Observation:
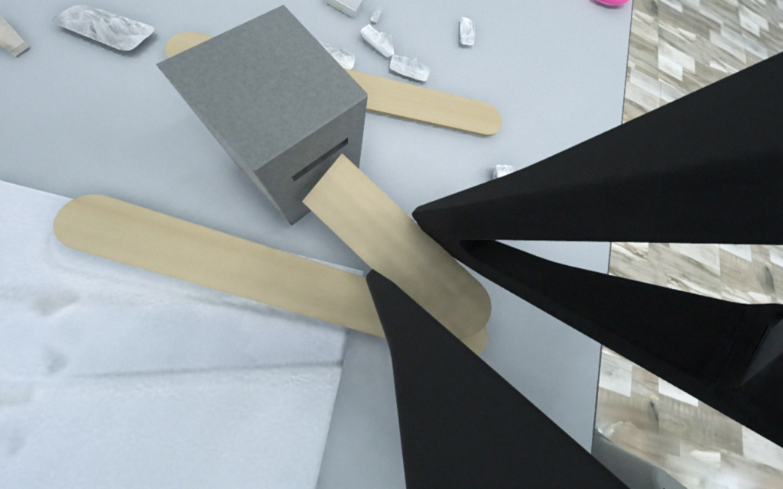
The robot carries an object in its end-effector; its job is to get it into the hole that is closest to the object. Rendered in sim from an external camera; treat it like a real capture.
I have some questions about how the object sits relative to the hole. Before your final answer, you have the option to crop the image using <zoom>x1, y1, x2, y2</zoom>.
<zoom>210, 20, 540, 350</zoom>
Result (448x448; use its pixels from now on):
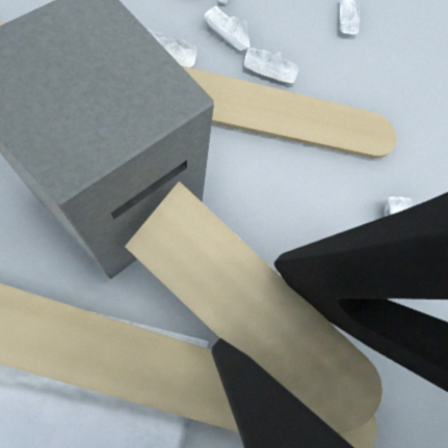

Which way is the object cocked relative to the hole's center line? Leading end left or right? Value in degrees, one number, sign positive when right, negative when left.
-4

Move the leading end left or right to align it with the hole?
Right

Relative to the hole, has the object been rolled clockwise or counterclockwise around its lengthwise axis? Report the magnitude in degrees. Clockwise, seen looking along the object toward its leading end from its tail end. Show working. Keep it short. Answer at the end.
Across its leading end, its midline runs from (126, 246) to (180, 182)
Matched to the hole, that would run from (120, 242) to (183, 190)
So it's rolled about 25° counterclockwise
=> Counterclockwise, 25°

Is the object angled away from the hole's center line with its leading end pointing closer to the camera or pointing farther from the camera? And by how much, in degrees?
Farther, 1°

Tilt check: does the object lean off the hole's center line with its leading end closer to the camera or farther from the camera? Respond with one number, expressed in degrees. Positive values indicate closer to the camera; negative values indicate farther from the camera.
-1

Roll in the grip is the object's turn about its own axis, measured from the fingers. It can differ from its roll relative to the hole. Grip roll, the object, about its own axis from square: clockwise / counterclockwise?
Counterclockwise

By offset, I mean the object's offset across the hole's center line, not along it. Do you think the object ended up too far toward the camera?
No

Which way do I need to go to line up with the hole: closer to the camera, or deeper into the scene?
Closer to the camera.

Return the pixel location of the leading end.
(152, 215)

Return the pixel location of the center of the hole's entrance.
(151, 189)

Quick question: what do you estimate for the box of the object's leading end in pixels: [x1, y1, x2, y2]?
[124, 181, 181, 247]

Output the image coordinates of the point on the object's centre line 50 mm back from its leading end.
(316, 370)

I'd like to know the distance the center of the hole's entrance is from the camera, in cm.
8.2 cm

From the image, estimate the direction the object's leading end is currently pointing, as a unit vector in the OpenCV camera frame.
[-0.72, -0.69, 0.05]

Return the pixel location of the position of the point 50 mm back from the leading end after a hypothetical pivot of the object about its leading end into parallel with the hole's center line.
(305, 380)

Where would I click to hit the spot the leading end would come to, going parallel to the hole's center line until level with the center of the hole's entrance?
(142, 203)
